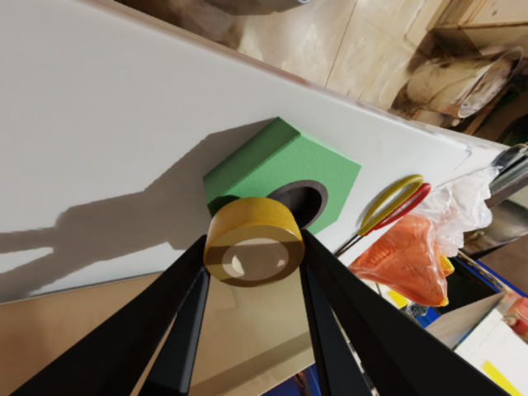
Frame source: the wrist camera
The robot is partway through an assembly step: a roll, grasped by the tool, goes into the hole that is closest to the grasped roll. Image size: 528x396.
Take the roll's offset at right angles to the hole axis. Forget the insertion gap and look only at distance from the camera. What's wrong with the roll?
Too close to the camera.
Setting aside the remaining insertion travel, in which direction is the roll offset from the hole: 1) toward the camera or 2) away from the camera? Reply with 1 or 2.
1
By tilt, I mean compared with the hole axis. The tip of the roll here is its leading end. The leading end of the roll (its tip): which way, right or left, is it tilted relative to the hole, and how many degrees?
Right, 9.4°
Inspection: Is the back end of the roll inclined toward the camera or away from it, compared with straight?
The back end is inclined 13.8° toward the camera.
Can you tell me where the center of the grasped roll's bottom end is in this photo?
(253, 230)
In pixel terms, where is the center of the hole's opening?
(290, 215)
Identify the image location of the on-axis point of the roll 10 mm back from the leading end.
(254, 245)
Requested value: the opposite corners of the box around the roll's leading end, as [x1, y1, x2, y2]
[210, 195, 294, 257]
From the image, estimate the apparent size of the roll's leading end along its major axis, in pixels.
84
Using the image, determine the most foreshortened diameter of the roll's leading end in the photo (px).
61
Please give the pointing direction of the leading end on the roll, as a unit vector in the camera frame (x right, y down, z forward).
[-0.11, -0.55, 0.83]
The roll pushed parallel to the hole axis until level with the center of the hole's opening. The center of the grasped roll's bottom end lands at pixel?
(248, 218)
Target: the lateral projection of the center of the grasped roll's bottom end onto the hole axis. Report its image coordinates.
(297, 225)
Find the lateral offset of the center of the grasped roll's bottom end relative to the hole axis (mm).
28
